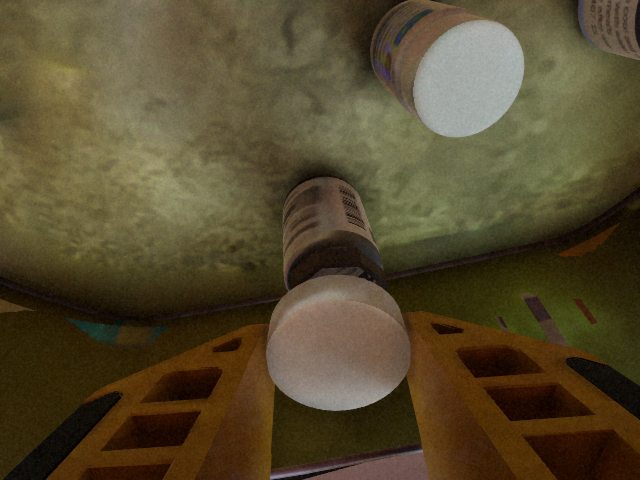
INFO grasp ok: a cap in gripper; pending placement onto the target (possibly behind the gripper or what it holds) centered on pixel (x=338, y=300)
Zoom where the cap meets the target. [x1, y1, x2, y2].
[240, 190, 440, 390]
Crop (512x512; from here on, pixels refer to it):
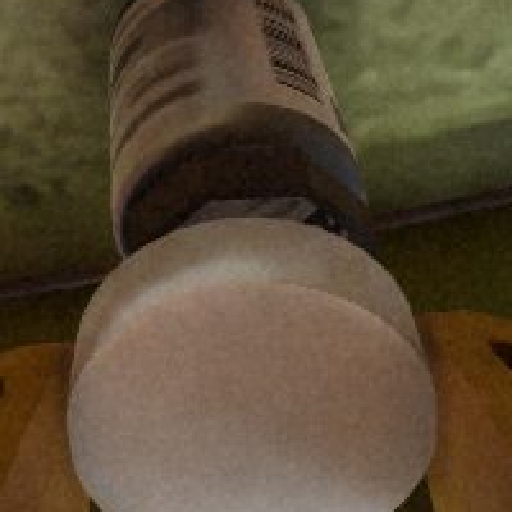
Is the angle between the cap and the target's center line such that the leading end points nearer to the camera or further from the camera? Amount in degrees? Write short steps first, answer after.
Leading end at (246,359)
10 mm back along its center line: (252,433)
If it were straight, that would be at (259,443)
The difference has a component of 9.9 px nearer to the camera
At about 7.29 px/mm, that's 9.9 / 7.29 = 1.4 mm
Its tail end leans asin(1.4 / 10) = 8° that way, so its leading end points further from the camera
So: 8° further
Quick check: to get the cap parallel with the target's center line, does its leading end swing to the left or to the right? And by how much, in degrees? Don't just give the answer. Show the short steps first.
Leading end at (246,359)
10 mm back along its center line: (252,433)
If it were straight, that would be at (259,443)
The difference has a component of 5.9 px to the left
At about 11.26 px/mm, that's 5.9 / 11.26 = 0.5 mm
Its tail end leans asin(0.5 / 10) = 3° that way, so its leading end points to the right
So: 3° left
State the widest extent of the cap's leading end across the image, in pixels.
340
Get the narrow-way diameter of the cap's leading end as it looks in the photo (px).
268
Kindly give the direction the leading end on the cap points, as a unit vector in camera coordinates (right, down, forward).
[-0.01, -0.46, 0.89]
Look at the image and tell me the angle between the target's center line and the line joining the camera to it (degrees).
44
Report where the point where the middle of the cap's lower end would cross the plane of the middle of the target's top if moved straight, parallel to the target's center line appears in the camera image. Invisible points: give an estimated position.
(233,279)
